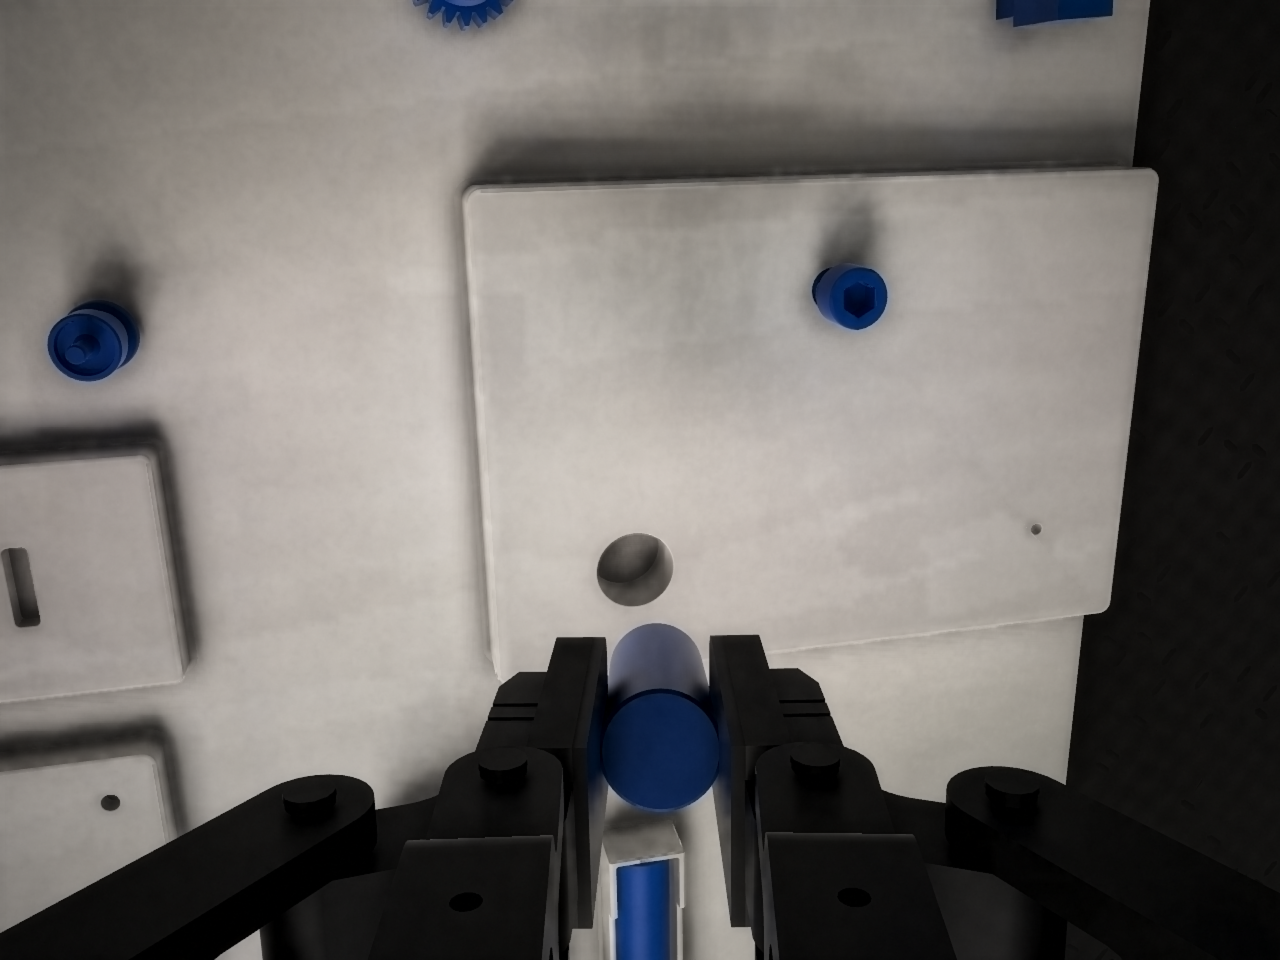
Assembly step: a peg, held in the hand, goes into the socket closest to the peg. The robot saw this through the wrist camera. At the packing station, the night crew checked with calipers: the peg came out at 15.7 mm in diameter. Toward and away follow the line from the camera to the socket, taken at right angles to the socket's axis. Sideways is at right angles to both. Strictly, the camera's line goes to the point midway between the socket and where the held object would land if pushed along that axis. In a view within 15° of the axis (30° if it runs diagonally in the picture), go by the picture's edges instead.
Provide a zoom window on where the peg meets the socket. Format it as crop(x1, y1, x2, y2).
crop(270, 310, 920, 960)
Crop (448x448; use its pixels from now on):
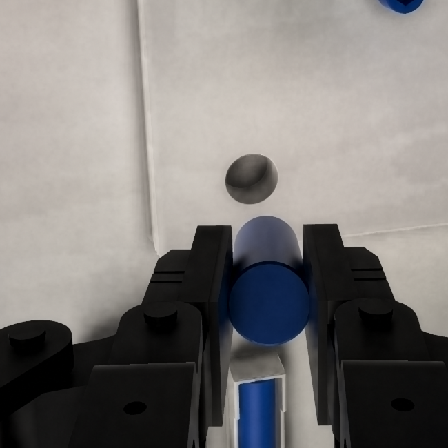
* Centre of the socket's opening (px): (252, 179)
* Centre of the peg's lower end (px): (266, 247)
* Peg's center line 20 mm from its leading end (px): (267, 266)
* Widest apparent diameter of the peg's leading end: 64 px
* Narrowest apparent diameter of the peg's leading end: 63 px
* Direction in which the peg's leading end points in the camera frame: [0.00, -0.04, 1.00]
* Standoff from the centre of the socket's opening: 54 mm
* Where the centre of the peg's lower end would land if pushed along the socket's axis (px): (225, 169)
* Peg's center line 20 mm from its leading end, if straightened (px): (287, 287)
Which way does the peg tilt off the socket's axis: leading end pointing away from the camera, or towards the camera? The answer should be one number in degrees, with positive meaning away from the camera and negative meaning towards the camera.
+19
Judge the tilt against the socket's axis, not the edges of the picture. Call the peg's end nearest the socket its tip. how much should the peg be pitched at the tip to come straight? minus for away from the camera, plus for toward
+19°
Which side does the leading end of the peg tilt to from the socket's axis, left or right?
Right
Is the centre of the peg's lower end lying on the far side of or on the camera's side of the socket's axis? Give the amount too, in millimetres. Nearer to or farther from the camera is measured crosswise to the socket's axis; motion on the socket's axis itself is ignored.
7 mm to the camera's side
